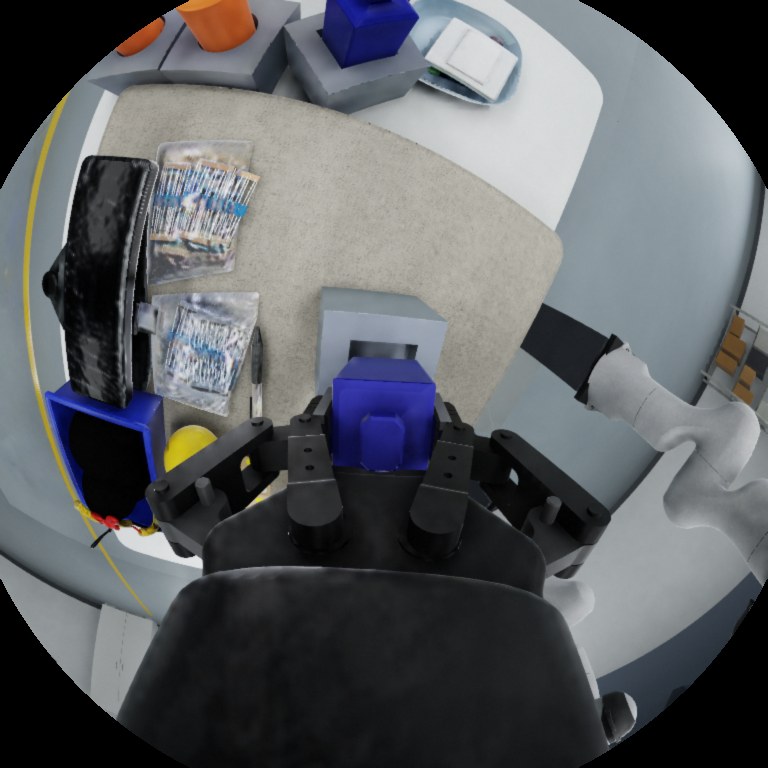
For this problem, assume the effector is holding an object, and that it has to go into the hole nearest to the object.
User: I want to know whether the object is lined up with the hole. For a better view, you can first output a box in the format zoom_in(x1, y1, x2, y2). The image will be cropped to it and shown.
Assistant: zoom_in(220, 260, 500, 540)
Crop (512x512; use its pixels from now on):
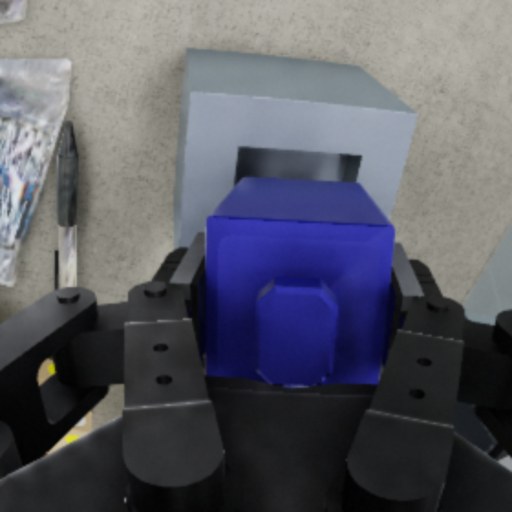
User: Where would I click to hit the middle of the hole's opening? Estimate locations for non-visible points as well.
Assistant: (292, 207)
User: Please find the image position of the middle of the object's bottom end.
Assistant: (298, 237)
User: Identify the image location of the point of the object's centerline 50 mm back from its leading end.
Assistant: (297, 277)
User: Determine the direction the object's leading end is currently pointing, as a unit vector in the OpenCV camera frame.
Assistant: [0.01, -0.21, 0.98]
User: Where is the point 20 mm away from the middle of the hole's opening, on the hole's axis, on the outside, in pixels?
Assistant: (303, 233)
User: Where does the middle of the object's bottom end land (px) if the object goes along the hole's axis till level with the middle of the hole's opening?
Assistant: (289, 215)
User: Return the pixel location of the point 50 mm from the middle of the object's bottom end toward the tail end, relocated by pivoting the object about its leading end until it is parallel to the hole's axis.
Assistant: (334, 323)
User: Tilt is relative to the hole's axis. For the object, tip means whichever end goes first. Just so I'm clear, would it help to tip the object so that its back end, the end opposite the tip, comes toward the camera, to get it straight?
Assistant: No
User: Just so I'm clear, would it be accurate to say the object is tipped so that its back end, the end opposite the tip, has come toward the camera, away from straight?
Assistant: Yes
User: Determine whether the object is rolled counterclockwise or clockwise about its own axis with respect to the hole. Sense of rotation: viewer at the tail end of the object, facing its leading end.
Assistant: Counterclockwise
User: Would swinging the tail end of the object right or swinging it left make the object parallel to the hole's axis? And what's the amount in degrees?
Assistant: Right, 5 degrees
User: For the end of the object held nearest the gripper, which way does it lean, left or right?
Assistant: left
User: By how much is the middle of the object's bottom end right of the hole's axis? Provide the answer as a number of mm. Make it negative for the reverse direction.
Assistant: -2.3
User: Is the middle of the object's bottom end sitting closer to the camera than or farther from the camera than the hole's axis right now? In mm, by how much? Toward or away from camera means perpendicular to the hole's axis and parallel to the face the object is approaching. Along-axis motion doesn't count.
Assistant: Farther, 3.3 mm
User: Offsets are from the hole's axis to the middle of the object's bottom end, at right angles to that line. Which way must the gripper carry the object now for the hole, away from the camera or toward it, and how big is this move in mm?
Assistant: Toward the camera, 3.3 mm.
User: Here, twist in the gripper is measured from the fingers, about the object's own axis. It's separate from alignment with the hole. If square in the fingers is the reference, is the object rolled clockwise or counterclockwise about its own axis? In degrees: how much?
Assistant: 0 degrees
